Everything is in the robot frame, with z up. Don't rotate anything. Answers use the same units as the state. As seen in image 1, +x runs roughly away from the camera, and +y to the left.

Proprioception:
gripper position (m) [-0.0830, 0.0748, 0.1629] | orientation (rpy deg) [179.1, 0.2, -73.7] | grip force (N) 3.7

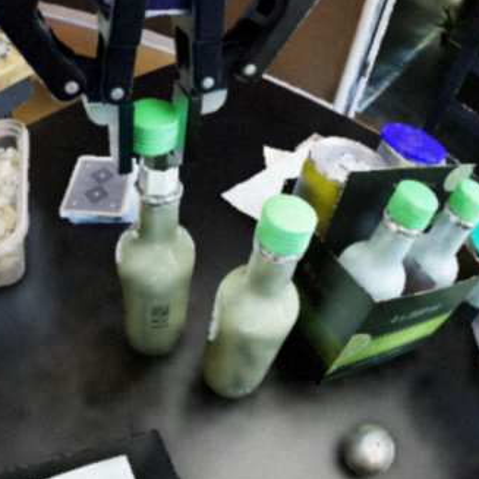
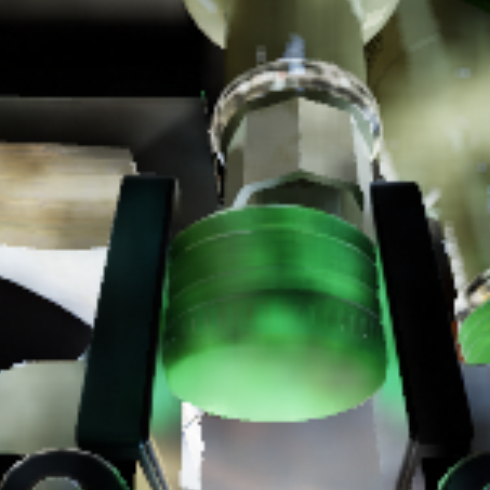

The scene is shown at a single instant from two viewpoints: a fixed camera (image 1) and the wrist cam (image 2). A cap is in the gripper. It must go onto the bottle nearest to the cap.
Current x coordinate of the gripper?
-0.0830

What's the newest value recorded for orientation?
[179.1, 0.2, -73.7]

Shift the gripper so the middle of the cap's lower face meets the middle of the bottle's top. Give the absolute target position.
[-0.0863, 0.0698, 0.1535]
